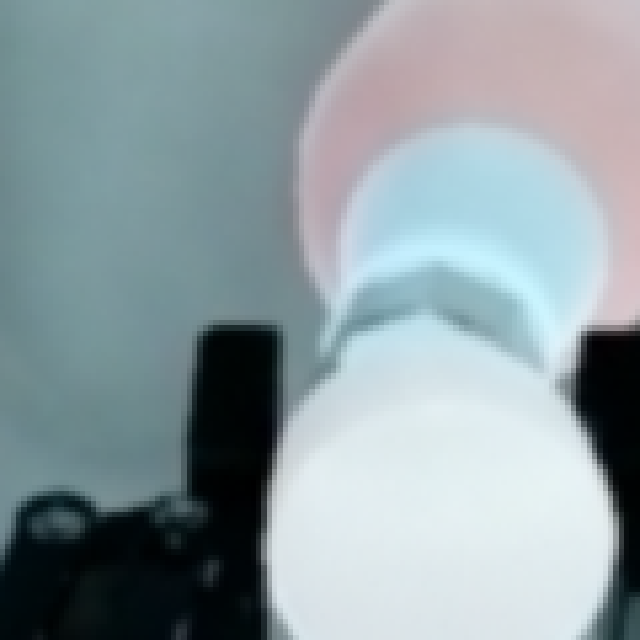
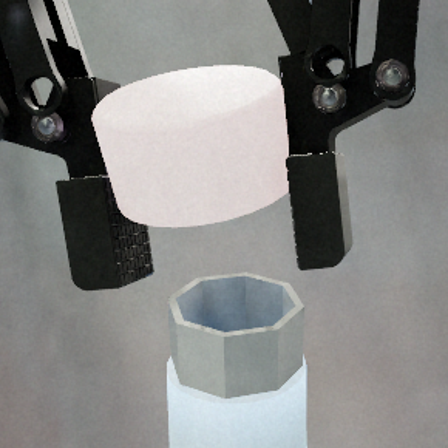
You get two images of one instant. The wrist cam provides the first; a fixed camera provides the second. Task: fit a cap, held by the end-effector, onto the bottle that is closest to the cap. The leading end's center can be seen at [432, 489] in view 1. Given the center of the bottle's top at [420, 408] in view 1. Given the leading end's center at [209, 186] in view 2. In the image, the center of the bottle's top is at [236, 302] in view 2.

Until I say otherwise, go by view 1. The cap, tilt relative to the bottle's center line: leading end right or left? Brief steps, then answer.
Leading end at [432, 489]
10 mm back along its center line: [438, 529]
If it were straight, that would be at [418, 535]
The difference has a component of 16.8 px right
At about 11.42 px/mm, that's 16.8 / 11.42 = 1.5 mm
Its tail end leans asin(1.5 / 10) = 9° that way, so its leading end points left
Final answer: left
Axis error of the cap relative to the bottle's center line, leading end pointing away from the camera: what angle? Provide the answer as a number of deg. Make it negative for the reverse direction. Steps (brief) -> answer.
Leading end at [432, 489]
10 mm back along its center line: [438, 529]
If it were straight, that would be at [418, 535]
The difference has a component of 10.6 px towards the camera
At about 9.95 px/mm, that's 10.6 / 9.95 = 1.1 mm
Its tail end leans asin(1.1 / 10) = 6° that way, so its leading end points away from the camera
Final answer: 6
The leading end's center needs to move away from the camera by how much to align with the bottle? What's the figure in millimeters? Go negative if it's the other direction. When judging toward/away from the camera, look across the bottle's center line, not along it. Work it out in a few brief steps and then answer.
View 1: leading end at [432, 489], bottle at [420, 408]
View 2: leading end at [209, 186], bottle at [236, 302]
Let g be the gap along the axis, d the offset away from view 1's camera, and s the offset to the right in view 1
s ≈ 3.6 mm
In view 1 it looks 7.0 mm out along the axis: 0.39 g + 0.92 d - 0.02 s = 7.0
In view 2 it looks 19.5 mm out along the axis: 0.88 g + 0.43 d + 0.19 s = 19.5
Solving: g = 22.2 mm, d = -1.7 mm
Final answer: 1.7
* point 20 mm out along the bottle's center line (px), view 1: [393, 485]
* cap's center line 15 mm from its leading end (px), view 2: [188, 98]
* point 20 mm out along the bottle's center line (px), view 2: [233, 198]
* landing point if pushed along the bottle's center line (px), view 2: [213, 303]
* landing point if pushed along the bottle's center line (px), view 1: [458, 403]
